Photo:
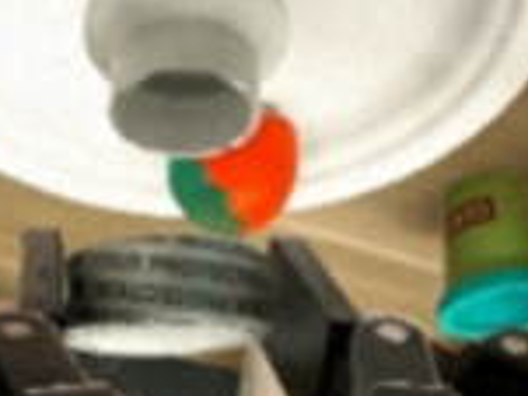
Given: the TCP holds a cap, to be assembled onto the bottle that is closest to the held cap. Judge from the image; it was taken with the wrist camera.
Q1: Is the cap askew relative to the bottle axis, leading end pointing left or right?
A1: Left
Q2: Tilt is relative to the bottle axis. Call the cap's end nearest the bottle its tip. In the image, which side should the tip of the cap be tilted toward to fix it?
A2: Right
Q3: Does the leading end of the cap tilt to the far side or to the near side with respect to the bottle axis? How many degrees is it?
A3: Near side, 12 degrees
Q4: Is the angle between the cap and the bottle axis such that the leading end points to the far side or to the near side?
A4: Near side
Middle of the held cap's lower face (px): (164, 260)
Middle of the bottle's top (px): (184, 116)
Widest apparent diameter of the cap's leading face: 206 px
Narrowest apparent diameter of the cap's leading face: 52 px
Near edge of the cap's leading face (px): (166, 231)
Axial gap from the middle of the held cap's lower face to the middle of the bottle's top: 34 mm
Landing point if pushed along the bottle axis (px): (171, 114)
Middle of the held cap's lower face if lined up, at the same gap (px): (179, 262)
